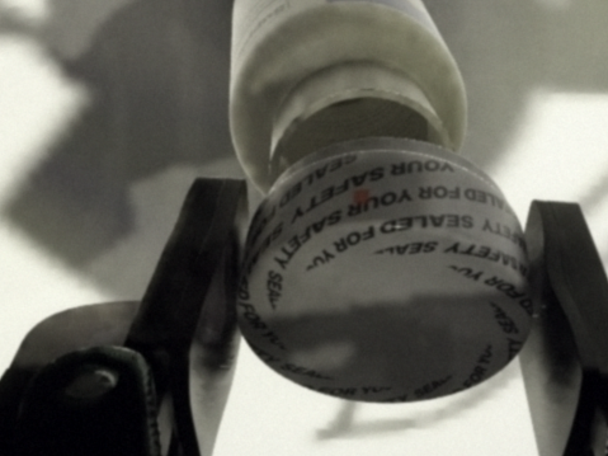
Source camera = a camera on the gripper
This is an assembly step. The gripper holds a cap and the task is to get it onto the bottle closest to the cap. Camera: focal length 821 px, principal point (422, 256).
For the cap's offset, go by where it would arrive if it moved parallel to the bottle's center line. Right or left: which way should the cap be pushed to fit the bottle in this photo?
It should be pushed to the left.
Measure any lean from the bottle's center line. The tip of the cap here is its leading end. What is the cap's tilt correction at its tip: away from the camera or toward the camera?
The tip needs 11° away from the camera.
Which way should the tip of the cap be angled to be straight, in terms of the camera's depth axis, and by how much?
Away from the camera, 11°
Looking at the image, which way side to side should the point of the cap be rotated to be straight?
Left
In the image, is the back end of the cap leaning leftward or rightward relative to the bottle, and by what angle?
Leftward, 12°
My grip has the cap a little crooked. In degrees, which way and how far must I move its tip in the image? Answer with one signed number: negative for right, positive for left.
12°
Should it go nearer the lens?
No
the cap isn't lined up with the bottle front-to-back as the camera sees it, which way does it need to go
back, away from the camera
